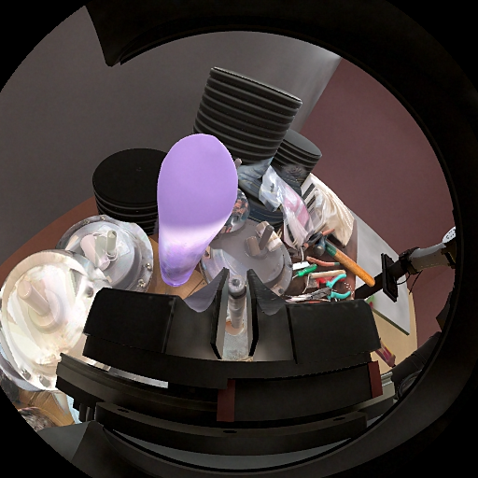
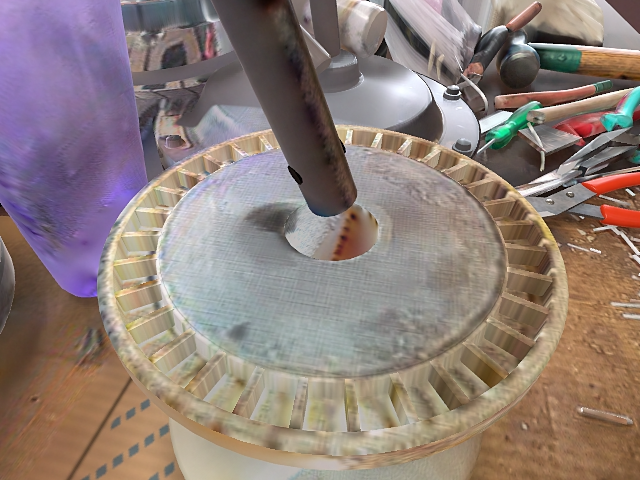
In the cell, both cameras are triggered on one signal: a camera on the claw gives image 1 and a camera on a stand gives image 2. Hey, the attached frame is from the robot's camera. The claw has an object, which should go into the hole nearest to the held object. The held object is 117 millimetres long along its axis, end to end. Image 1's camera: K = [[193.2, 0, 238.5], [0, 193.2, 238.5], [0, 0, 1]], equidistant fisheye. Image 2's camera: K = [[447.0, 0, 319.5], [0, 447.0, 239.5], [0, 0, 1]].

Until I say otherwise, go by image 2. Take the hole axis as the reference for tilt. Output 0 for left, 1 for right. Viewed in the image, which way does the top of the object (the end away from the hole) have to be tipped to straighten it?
1

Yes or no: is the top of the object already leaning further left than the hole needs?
yes

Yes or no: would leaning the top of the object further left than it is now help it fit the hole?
no

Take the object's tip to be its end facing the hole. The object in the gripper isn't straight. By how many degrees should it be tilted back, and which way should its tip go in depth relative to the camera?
7°, tip toward the camera
